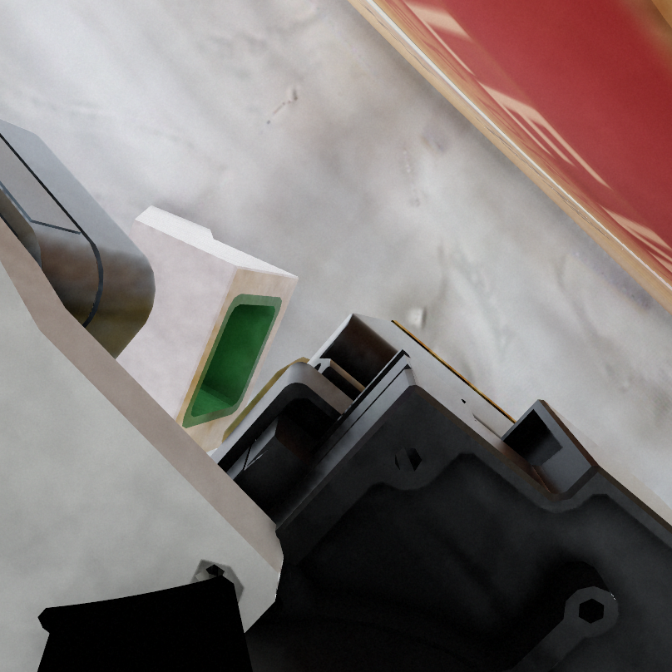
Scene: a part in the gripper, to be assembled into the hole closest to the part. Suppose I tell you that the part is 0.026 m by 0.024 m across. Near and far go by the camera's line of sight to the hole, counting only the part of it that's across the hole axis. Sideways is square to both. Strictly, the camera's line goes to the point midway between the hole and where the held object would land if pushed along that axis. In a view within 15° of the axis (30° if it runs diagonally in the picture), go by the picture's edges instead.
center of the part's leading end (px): (261, 394)
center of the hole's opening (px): (236, 358)
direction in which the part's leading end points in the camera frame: [-0.73, -0.66, 0.19]
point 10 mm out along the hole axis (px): (270, 376)
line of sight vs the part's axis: 86°
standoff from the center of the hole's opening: 7 mm
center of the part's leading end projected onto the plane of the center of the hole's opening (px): (238, 382)

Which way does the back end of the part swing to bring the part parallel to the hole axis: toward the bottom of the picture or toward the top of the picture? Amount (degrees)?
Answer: up, 16°

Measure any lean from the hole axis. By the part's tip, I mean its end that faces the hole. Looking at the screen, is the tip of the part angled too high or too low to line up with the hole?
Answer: Too high

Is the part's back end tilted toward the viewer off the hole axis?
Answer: no

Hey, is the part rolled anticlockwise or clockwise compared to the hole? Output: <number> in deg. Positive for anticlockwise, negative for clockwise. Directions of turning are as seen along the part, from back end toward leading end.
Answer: 0

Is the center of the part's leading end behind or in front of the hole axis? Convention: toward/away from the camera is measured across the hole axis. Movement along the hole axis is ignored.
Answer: behind

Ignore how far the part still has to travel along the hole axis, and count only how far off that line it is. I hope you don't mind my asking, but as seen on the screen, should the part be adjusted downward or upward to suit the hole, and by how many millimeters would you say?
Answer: Upward, 5 mm

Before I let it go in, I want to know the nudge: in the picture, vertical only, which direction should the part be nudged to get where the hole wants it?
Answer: Up
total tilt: 21°
